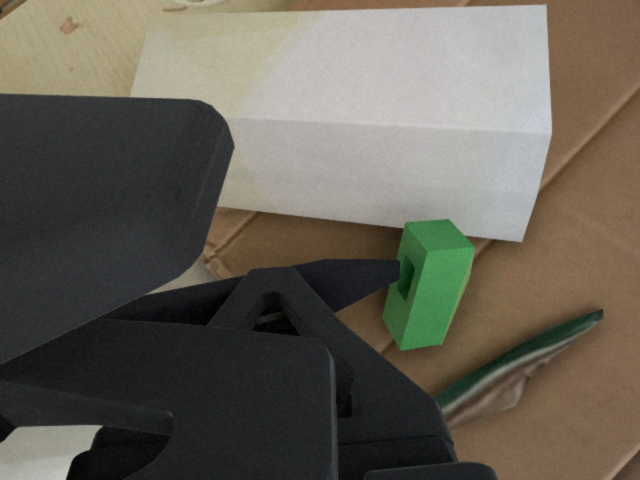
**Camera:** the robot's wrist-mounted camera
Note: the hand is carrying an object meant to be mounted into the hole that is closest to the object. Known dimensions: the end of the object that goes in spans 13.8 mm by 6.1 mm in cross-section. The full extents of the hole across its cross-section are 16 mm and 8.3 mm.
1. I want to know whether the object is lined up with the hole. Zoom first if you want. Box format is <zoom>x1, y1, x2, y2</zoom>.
<zoom>310, 190, 480, 360</zoom>
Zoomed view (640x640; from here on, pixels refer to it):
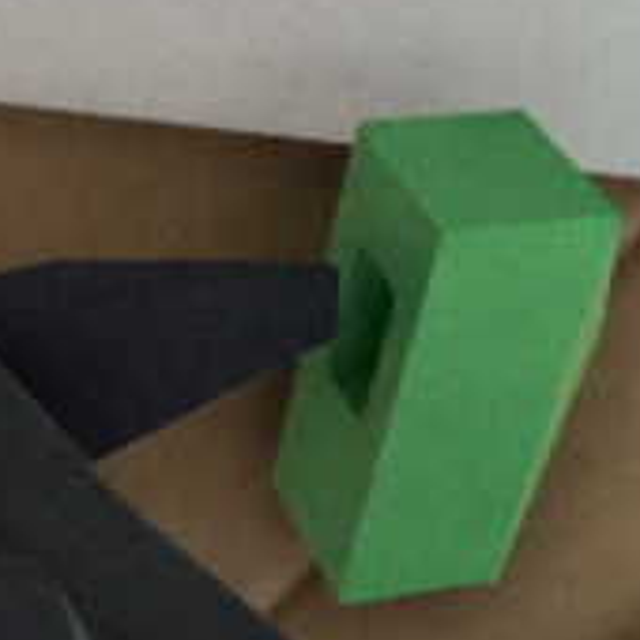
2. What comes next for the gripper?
Tilt the object's back end 7° up in the image and 4° closer to the camera, pivoting on its leading end. Twist it 6° clockwise, as seen from its back end. Shift the object 3.5 mm down in the image and 1.6 mm farther from the camera. Then slide it straight in.
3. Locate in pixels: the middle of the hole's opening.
[359, 333]
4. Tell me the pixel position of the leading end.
[337, 298]
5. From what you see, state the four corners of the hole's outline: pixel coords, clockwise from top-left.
[358, 240], [397, 293], [360, 424], [325, 369]
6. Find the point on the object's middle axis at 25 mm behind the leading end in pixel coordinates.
[90, 358]
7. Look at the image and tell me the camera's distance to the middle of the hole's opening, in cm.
17.8 cm
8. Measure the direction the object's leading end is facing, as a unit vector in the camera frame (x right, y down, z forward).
[0.95, -0.21, 0.25]
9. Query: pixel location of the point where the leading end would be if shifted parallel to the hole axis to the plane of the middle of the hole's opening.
[362, 295]
